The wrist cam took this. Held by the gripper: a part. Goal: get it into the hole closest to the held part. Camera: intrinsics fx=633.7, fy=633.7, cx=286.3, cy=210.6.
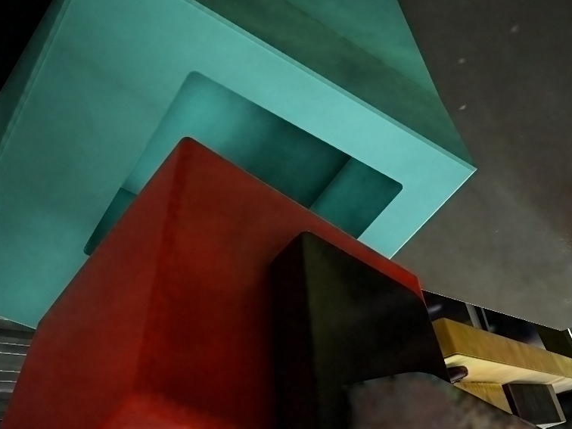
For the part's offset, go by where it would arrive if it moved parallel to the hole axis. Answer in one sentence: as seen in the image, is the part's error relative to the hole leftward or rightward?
Its error is leftward.

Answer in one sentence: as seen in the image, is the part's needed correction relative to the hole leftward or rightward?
Its needed correction is rightward.

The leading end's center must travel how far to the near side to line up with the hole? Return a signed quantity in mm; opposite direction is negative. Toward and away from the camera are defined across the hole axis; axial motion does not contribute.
-2.0

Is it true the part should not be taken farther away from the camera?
No

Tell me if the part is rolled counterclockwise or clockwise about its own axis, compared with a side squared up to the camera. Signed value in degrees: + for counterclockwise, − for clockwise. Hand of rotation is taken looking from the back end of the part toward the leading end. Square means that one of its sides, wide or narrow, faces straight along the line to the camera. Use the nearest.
-33

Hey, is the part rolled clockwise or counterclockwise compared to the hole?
Clockwise

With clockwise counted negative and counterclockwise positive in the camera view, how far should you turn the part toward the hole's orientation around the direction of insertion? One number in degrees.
+5°
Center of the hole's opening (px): [239, 220]
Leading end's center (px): [226, 298]

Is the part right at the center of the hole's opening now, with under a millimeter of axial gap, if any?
No
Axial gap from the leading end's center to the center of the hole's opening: 24.2 mm
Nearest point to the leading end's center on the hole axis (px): [238, 307]
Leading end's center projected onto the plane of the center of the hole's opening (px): [228, 211]
